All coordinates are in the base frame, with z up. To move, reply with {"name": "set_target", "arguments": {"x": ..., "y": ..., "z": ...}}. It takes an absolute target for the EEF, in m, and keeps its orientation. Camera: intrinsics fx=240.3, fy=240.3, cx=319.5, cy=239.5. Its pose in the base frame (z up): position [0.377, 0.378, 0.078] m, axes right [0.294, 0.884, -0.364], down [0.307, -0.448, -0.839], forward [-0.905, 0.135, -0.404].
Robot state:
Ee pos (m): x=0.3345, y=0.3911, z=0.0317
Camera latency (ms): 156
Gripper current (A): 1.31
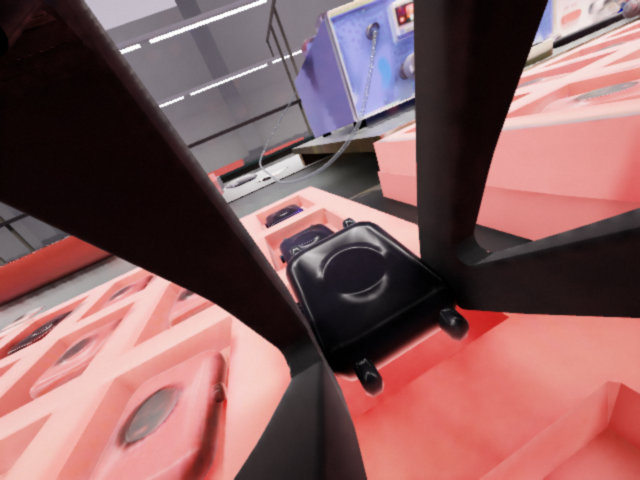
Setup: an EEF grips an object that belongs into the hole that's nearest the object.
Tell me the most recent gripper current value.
1.31 A
